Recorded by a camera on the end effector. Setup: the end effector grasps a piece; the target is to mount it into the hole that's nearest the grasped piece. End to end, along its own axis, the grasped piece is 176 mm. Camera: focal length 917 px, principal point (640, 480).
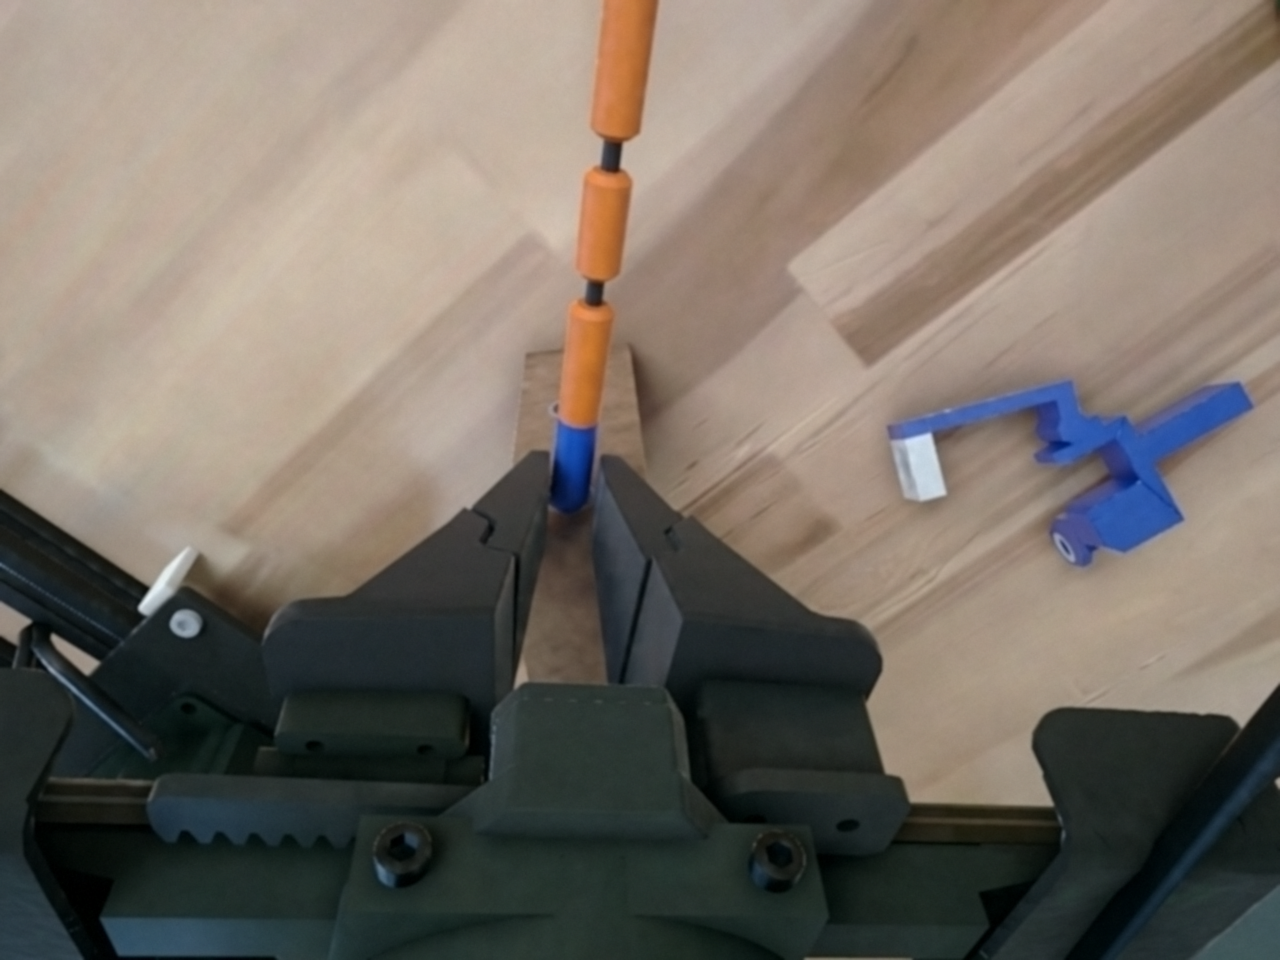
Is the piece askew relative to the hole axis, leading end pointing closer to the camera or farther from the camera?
farther
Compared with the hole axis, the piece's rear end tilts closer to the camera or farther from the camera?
closer
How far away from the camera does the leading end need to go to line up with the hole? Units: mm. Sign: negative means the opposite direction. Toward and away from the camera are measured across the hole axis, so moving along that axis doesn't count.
+6.9
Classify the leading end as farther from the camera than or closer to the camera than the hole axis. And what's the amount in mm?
closer, 6.9 mm
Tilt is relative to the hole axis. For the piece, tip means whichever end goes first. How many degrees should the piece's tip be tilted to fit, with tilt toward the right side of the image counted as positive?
12°
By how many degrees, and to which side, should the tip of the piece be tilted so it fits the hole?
12° to the right
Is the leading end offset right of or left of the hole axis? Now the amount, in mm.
left, 1.1 mm
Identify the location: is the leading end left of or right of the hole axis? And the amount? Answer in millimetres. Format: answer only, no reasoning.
left, 1.1 mm
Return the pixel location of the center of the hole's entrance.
(570, 497)
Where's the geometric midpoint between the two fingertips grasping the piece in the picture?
(572, 459)
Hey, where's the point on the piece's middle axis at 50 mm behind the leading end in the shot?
(594, 294)
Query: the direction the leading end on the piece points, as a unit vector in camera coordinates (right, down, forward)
[-0.14, 0.78, 0.61]
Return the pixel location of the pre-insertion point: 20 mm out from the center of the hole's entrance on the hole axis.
(558, 415)
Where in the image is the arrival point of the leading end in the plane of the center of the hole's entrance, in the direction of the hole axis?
(567, 514)
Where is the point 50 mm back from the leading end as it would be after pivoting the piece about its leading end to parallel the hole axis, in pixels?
(531, 278)
